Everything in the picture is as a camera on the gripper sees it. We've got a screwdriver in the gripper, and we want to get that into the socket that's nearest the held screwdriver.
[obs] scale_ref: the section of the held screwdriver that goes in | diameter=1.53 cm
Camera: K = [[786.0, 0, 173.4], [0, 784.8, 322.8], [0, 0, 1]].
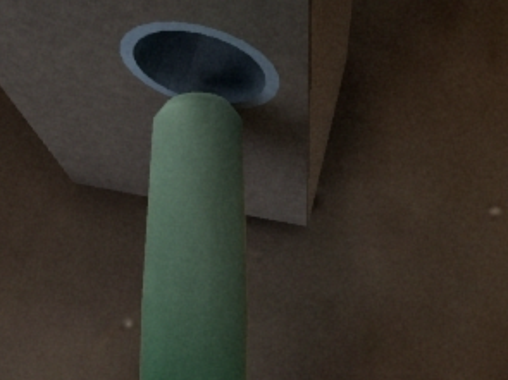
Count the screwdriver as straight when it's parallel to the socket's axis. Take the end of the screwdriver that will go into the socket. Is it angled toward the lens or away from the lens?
Away from the lens
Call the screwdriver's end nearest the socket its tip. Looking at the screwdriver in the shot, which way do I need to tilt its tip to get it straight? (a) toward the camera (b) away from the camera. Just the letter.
a
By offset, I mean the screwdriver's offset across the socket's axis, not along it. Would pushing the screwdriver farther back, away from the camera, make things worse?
Yes
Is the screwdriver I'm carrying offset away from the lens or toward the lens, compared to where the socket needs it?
It's offset away from the lens.
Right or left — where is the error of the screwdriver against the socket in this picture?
Right
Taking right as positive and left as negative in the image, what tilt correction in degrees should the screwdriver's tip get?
13°
